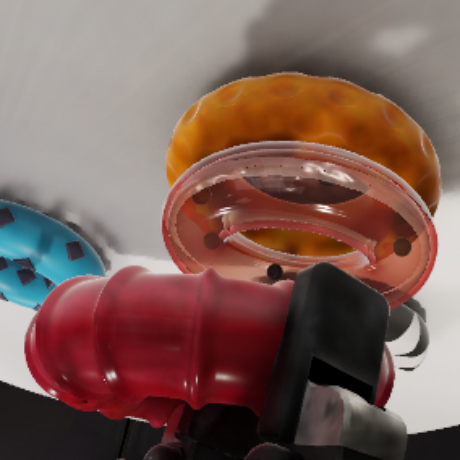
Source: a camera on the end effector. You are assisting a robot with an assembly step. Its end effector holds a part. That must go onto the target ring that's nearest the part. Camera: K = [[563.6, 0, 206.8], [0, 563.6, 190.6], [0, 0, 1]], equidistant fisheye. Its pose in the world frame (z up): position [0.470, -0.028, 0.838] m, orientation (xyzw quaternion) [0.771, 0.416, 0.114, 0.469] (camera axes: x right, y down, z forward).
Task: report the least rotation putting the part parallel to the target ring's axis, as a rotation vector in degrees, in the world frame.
[2, -7, 0]

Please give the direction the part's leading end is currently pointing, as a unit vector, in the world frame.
[-0.12, -0.03, -0.99]

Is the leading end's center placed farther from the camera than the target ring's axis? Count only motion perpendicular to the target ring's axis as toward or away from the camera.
no

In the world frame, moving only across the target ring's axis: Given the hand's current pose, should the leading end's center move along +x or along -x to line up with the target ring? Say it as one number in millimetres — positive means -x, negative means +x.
-14.6

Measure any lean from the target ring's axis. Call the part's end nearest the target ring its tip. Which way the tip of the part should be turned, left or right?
It should be turned to the right.

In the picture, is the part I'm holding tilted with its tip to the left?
Yes

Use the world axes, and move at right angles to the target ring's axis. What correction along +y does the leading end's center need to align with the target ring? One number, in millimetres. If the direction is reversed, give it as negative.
13.2

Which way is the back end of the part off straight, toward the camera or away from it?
Away from the camera, by 4°.

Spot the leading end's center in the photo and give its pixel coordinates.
(214, 315)

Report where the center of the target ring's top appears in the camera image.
(291, 278)

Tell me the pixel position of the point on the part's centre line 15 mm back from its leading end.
(208, 368)

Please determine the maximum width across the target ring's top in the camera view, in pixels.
243

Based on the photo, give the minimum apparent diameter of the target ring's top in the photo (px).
108

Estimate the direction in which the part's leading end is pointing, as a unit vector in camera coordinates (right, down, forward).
[0.11, -0.87, 0.48]

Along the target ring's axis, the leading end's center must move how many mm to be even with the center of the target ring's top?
16.6 mm

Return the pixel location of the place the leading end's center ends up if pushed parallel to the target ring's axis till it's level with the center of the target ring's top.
(226, 261)

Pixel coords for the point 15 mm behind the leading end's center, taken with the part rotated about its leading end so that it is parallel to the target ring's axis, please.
(202, 366)

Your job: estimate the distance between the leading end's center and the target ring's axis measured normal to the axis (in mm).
19.6
